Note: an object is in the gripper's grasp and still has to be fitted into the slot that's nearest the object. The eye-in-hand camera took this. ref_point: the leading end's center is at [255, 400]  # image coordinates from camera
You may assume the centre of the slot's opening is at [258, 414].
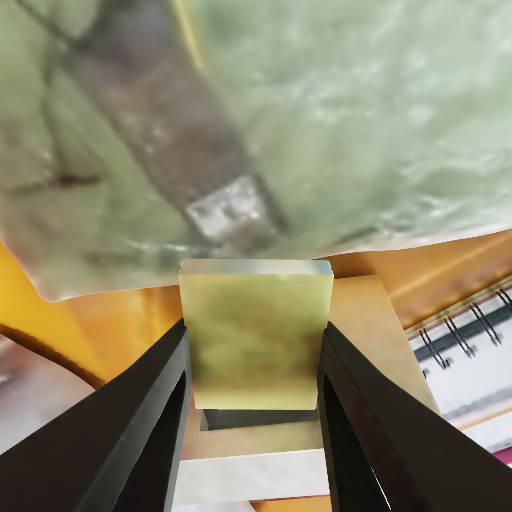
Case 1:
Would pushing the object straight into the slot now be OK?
Not yet. Swing the object's back end 9° left, pivoting on its leading end. Then push it straight in.
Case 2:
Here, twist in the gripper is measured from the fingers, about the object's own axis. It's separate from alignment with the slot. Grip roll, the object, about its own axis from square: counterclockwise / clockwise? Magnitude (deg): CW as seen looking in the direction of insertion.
0°
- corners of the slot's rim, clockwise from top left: [202, 408], [315, 397], [319, 420], [199, 431]
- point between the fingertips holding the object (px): [255, 334]
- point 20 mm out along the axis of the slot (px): [249, 373]
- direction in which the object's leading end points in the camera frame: [-0.01, 0.85, 0.53]
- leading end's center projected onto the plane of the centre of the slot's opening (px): [258, 414]
